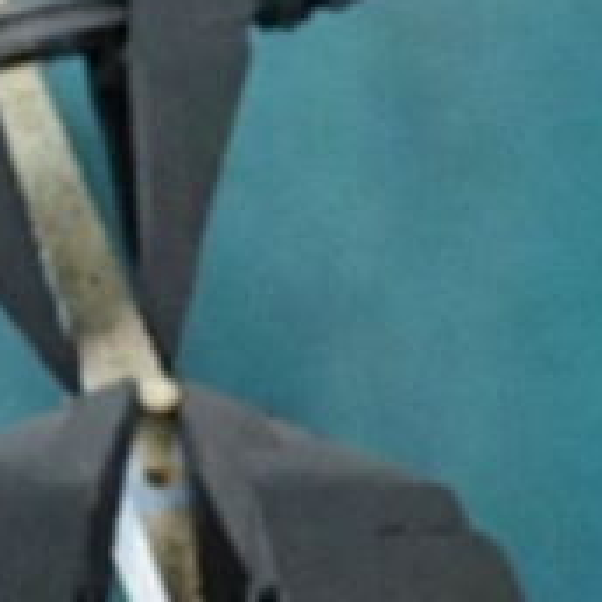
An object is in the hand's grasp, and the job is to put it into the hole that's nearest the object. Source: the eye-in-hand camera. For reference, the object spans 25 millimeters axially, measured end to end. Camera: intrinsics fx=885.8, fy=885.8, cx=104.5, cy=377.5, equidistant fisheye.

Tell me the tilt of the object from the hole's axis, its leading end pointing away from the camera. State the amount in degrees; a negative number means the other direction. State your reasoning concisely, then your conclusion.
Leading end at (154, 456)
20 mm back along its center line: (158, 407)
If it were straight, that would be at (158, 406)
The difference has a component of 1.2 px nearer to the camera
At about 4.55 px/mm, that's 1.2 / 4.55 = 0.3 mm
Its back end leans asin(0.3 / 20) = 1° that way, so its leading end points further from the camera
Final answer: 1
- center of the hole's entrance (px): (161, 472)
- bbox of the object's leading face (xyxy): [134, 439, 173, 473]
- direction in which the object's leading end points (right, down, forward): [0.00, 0.53, 0.85]
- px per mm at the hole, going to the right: 4.7
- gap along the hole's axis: 5.7 mm
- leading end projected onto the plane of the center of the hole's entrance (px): (153, 468)
